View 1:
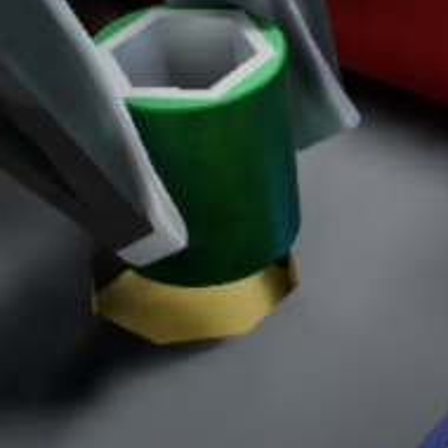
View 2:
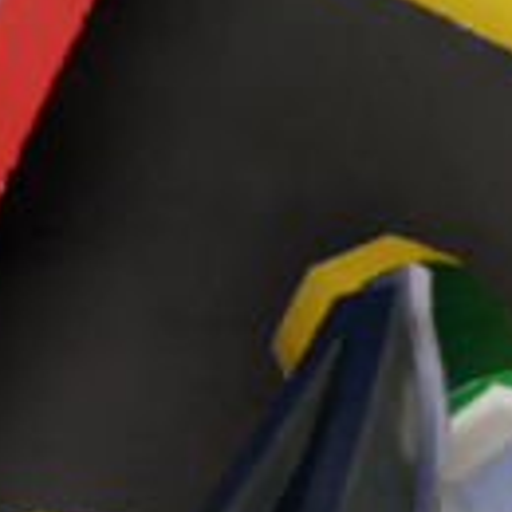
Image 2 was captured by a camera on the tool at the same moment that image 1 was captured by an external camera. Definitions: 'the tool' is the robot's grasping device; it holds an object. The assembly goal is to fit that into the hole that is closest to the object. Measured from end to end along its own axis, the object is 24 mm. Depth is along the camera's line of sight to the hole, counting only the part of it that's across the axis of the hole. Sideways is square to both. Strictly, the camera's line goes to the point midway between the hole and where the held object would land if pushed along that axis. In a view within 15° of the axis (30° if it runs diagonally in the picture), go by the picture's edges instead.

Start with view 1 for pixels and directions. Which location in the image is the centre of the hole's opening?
(193, 271)
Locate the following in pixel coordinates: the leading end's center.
(206, 226)
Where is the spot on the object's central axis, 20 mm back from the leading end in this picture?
(187, 83)
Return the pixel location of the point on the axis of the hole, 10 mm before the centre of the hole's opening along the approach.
(186, 205)
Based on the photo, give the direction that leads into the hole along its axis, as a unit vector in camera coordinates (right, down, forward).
[0.01, 0.81, 0.59]
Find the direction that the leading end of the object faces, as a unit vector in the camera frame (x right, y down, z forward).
[0.03, 0.80, 0.60]
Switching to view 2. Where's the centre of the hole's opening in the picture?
(379, 332)
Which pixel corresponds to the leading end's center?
(411, 345)
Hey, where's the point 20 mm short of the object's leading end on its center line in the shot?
(477, 447)
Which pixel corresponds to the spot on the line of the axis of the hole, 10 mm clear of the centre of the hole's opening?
(404, 374)
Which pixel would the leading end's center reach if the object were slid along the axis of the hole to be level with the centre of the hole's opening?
(390, 312)
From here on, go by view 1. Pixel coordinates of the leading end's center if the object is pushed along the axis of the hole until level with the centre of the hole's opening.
(211, 279)
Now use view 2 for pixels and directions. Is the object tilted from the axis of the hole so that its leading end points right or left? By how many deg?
0°
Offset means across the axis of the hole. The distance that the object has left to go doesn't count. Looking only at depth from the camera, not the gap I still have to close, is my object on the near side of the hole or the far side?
It's on the near side.
